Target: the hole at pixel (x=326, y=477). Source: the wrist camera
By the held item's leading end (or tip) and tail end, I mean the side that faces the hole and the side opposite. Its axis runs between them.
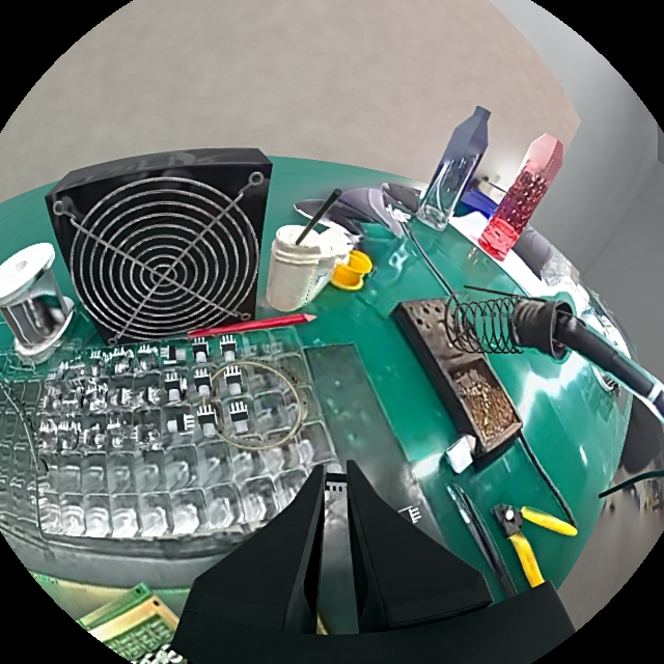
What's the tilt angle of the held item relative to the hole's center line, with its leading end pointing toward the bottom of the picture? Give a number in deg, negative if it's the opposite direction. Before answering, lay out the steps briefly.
Leading end at (332, 486)
10 mm back along its center line: (337, 477)
If it were straight, that would be at (338, 483)
The difference has a component of 6.2 px toward the top of the picture
At about 2.25 px/mm, that's 6.2 / 2.25 = 2.8 mm
Its tail end leans asin(2.8 / 10) = 16° that way, so its leading end points toward the bottom of the picture
So: +16

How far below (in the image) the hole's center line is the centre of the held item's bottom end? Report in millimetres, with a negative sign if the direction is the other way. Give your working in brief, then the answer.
Leading end at (332, 486), hole at (326, 477)
Gap along the axis ≈ 26.3 mm
Pushed straight in, it lands at (319, 492)
Its miss has a component of 15.4 px toward the bottom of the picture
Scale that way ≈ 1.73 px/mm
Offset = 15.4 / 1.73 = 8.9 mm
So: +8.9

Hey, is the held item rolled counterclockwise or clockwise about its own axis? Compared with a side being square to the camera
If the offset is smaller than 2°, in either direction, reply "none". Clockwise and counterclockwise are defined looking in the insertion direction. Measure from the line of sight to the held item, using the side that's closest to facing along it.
Counterclockwise

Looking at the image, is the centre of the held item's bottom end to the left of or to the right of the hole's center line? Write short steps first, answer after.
Leading end at (332, 486), hole at (326, 477)
Gap along the axis ≈ 26.3 mm
Pushed straight in, it lands at (319, 492)
Its miss has a component of 6.9 px left
Scale that way ≈ 1.8 px/mm
Offset = 6.9 / 1.8 = 3.8 mm
So: Left

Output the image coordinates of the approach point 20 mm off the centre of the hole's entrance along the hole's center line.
(336, 470)

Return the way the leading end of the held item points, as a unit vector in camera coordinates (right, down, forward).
[-0.22, 0.82, 0.53]

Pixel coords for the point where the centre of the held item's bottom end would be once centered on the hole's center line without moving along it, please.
(340, 468)
